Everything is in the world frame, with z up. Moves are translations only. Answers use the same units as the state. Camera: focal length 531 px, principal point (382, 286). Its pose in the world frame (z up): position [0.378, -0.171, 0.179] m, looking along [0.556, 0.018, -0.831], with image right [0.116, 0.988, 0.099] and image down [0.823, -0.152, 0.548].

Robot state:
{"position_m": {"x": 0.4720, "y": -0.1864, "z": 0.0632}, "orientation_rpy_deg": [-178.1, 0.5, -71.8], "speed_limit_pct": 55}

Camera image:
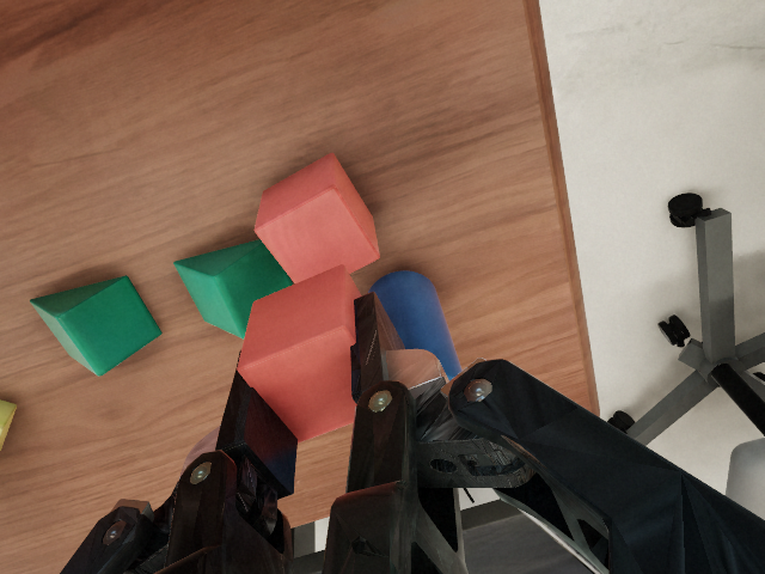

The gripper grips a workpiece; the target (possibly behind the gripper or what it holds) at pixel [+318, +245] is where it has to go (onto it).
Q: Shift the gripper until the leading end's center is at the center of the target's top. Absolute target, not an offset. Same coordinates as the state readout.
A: {"x": 0.4601, "y": -0.1849, "z": 0.0396}
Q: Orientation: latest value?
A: [-178.1, 0.5, -71.8]
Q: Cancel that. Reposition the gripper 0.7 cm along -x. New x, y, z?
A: {"x": 0.4650, "y": -0.1864, "z": 0.0632}
